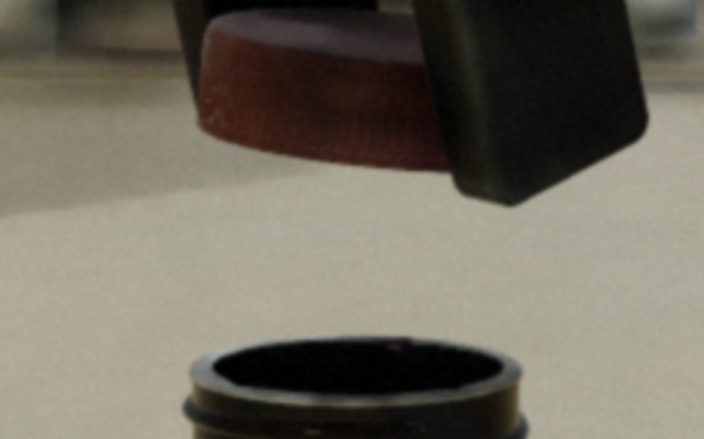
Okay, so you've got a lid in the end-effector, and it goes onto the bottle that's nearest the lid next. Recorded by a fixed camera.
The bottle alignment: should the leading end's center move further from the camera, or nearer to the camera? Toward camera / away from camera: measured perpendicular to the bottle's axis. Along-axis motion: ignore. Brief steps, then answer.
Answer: Leading end at [391, 140], bottle at [355, 366]
Gap along the axis ≈ 23.0 mm
Pushed straight on, it lands at [391, 356]
Its miss has a component of 10.4 px further from the camera
Scale that way ≈ 1.86 px/mm
Offset = 10.4 / 1.86 = 5.6 mm
So: Nearer
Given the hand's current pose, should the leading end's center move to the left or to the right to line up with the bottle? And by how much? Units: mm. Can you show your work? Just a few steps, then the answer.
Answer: Leading end at [391, 140], bottle at [355, 366]
Gap along the axis ≈ 23.0 mm
Pushed straight on, it lands at [391, 356]
Its miss has a component of 35.6 px to the right
Scale that way ≈ 9.55 px/mm
Offset = 35.6 / 9.55 = 3.7 mm
So: Left, 3.7 mm
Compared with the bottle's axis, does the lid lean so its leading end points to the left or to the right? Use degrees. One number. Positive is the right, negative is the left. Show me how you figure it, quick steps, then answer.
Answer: Leading end at [391, 140]
10 mm back along its center line: [399, 46]
If it were straight, that would be at [391, 46]
The difference has a component of 8.2 px to the right
At about 9.59 px/mm, that's 8.2 / 9.59 = 0.9 mm
Its tail end leans asin(0.9 / 10) = 5° that way, so its leading end points to the left
So: -5
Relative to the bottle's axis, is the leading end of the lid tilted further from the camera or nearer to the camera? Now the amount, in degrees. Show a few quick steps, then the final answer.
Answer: If it were straight, the lid would be seen about 80° from end-on
It's seen about 82° from end-on
Its tail end leans 82 - 80 = 2° further from the camera, so its leading end points nearer to the camera
So: Nearer, 2 degrees
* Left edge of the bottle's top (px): [186, 366]
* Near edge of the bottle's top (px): [355, 400]
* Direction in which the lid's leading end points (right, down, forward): [-0.08, 0.98, 0.16]
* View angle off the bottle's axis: 79 degrees
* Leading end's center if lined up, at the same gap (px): [355, 149]
